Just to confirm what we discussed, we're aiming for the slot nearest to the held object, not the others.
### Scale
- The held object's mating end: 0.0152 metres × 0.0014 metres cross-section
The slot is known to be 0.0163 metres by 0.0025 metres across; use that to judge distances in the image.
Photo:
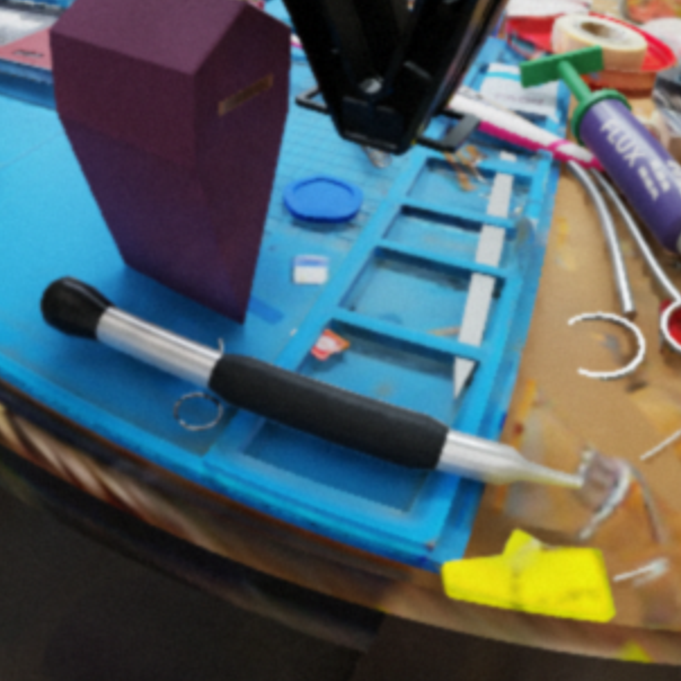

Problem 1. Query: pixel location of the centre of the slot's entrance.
(246, 93)

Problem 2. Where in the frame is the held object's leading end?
(312, 89)

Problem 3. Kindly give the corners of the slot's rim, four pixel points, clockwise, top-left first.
(223, 101), (268, 76), (268, 86), (223, 113)

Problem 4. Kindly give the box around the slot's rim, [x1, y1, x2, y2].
[223, 76, 268, 113]

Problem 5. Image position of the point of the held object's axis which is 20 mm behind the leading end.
(404, 116)

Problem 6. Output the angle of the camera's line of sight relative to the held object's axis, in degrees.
63

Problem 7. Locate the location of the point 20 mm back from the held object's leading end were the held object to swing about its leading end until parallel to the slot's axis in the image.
(404, 115)

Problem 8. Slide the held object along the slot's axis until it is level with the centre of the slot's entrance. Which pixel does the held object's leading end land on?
(254, 73)

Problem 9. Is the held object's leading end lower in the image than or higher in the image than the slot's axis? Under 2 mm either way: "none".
higher

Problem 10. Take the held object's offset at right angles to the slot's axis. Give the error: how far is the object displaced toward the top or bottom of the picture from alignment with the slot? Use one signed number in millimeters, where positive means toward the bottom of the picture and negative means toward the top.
-4 mm

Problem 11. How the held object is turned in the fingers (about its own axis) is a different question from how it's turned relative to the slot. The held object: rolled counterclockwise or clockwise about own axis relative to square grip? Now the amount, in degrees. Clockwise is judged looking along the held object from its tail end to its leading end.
1° clockwise

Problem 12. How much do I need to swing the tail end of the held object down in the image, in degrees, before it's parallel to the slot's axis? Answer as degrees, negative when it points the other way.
-1
